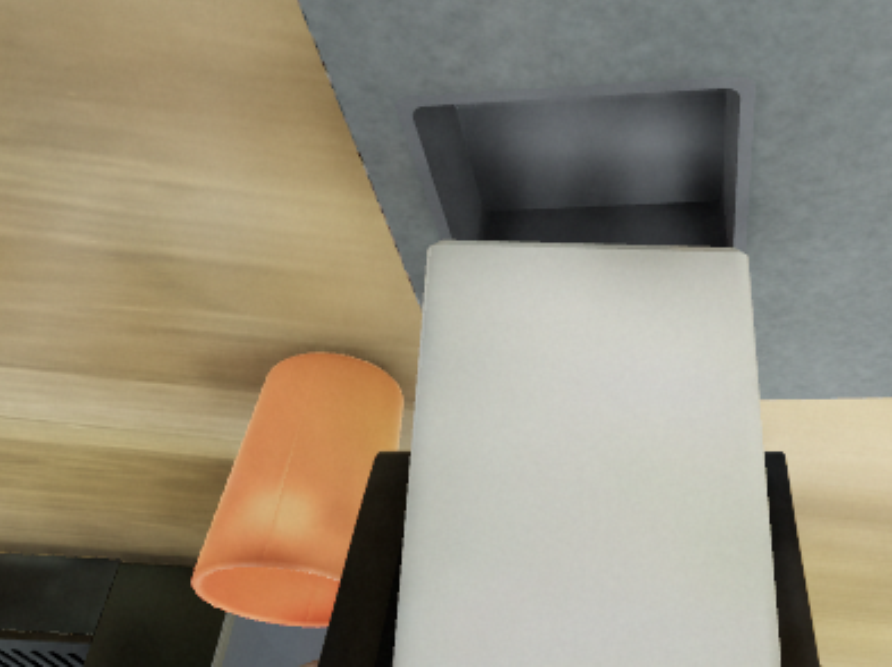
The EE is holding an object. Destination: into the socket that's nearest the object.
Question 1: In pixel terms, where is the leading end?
(580, 297)
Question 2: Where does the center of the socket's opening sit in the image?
(587, 208)
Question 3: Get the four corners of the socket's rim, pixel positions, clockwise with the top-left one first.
(409, 107), (740, 87), (731, 291), (471, 300)
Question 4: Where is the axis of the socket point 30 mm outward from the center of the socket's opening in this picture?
(580, 399)
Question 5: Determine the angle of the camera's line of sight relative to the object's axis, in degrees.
69.3°
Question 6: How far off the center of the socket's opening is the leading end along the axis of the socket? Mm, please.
17 mm
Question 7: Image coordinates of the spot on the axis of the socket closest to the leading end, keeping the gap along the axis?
(583, 307)
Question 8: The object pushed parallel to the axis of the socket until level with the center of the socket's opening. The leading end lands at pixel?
(584, 197)
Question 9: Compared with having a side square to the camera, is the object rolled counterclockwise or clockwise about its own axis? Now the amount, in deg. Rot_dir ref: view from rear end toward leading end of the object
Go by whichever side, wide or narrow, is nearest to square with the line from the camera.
Clockwise, 3.0°
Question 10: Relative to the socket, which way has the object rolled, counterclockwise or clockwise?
Clockwise
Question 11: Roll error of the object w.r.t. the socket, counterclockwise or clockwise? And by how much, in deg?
Clockwise, 9.1°
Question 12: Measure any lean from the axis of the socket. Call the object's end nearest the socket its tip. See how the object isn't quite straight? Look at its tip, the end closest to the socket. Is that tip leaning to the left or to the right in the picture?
Left
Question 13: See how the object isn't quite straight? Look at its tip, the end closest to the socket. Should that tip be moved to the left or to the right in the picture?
Right
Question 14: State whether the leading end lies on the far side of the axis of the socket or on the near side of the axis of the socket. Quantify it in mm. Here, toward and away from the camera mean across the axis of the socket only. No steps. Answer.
Near side, 2 mm
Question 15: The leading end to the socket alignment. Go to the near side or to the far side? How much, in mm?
Far side, 2 mm
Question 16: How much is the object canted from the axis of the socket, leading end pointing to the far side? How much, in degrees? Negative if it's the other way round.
-15.7
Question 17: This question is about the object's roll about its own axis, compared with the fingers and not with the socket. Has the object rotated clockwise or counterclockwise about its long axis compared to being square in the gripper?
Clockwise
